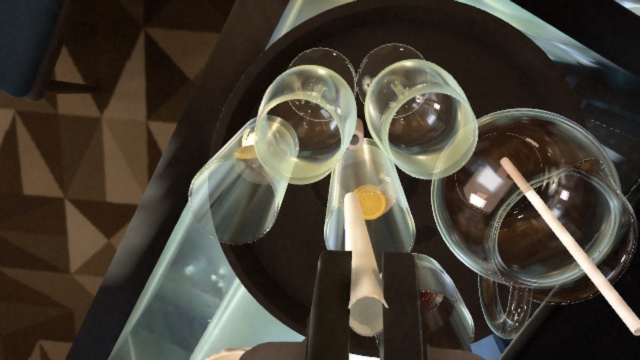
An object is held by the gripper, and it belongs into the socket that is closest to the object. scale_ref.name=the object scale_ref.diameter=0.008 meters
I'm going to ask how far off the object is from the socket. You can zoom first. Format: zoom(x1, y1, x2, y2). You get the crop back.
zoom(300, 120, 420, 240)
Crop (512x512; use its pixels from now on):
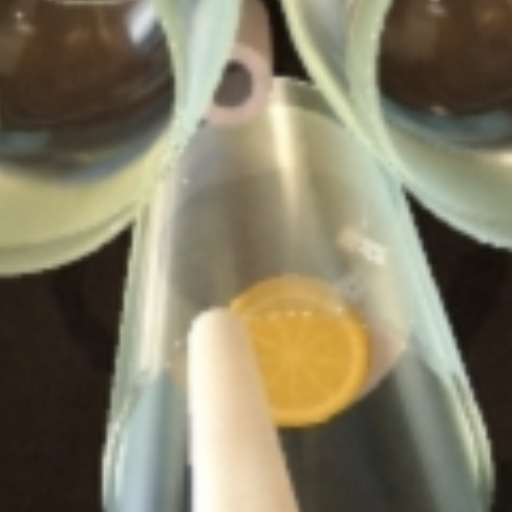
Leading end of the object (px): (219, 338)
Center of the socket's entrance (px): (229, 84)
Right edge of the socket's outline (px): (254, 84)
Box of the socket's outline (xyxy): [204, 60, 254, 108]
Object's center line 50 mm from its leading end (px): (226, 386)
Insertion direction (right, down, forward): [0.06, -0.30, 0.95]
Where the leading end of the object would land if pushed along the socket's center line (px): (225, 81)
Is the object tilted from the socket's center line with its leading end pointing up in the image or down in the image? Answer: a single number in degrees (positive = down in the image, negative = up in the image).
13
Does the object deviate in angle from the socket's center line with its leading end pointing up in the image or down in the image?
Down
